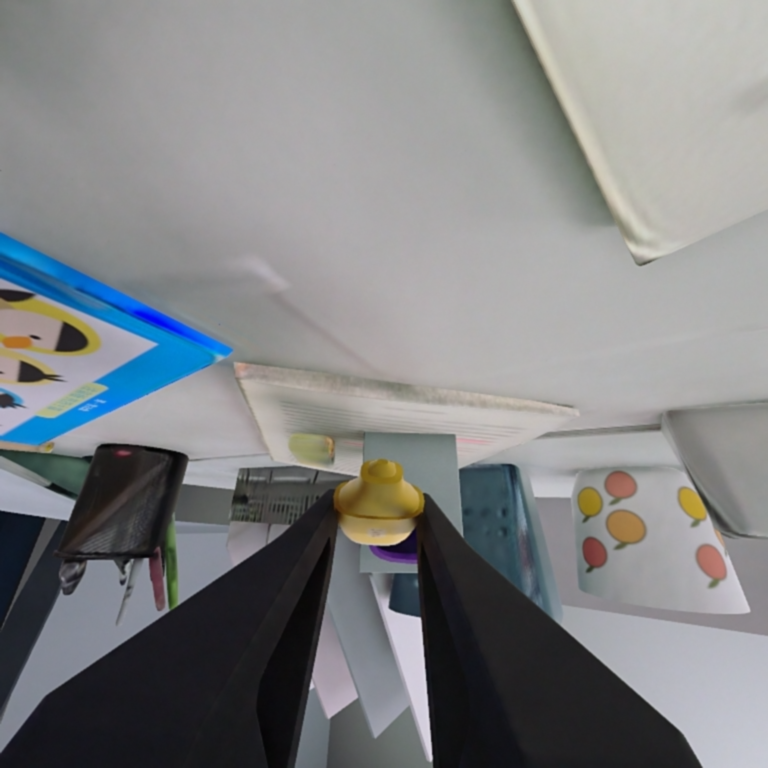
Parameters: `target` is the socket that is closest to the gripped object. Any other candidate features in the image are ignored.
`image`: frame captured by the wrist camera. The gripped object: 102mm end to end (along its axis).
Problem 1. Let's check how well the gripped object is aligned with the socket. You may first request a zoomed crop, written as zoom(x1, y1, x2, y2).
zoom(220, 460, 480, 720)
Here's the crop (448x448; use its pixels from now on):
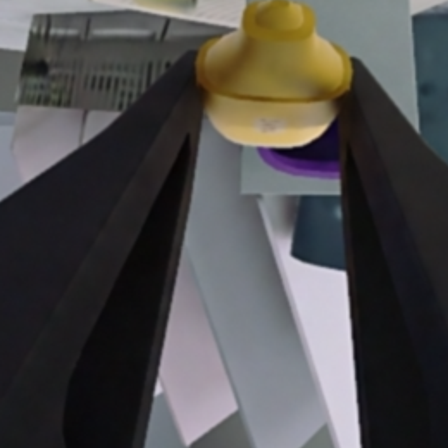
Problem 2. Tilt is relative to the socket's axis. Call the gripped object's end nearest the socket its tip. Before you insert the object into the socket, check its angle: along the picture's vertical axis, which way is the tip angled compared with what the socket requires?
Down
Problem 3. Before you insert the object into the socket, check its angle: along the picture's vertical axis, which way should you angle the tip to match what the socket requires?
Up
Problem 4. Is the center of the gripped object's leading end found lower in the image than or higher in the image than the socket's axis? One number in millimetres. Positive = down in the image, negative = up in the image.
-4
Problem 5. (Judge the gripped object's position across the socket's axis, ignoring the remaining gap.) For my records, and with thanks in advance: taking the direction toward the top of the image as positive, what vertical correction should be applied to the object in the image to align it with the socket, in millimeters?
-4 mm
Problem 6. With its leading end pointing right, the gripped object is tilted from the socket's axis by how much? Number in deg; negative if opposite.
1.0
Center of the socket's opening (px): (325, 136)
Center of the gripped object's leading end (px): (268, 123)
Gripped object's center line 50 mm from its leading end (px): (271, 88)
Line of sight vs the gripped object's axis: 6.9 degrees
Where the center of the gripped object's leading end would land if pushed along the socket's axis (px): (267, 121)
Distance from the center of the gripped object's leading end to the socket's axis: 17 mm
